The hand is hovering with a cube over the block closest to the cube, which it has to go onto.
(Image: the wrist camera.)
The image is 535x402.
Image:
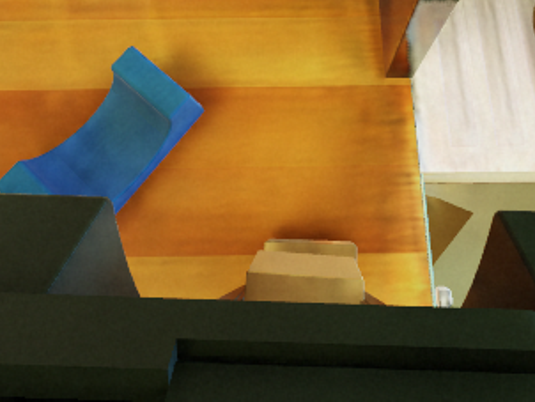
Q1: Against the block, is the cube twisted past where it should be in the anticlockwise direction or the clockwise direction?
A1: clockwise
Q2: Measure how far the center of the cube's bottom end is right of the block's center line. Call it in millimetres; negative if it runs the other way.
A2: -2
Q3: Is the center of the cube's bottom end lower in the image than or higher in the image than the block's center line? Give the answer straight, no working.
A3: lower
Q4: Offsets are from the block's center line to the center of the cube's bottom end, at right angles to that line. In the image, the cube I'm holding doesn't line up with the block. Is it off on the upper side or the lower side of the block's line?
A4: lower
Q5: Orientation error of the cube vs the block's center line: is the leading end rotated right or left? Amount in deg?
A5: Unclear from this view: probably between 10.0° left and 19.0° right. I'd look again from closer, or from another side.
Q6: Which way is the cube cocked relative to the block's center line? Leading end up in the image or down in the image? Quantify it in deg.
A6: Hard to tell from this view: probably between 11.0° up and 18.0° down. A closer look or another angle would help.
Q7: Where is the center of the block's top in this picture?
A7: (309, 294)
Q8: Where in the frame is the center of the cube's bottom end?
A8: (302, 308)
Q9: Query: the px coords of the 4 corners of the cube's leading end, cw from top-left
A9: (257, 249), (354, 257), (350, 372), (247, 364)
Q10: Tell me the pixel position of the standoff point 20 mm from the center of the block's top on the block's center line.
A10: (308, 305)
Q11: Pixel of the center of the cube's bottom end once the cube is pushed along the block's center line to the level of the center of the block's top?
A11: (302, 302)
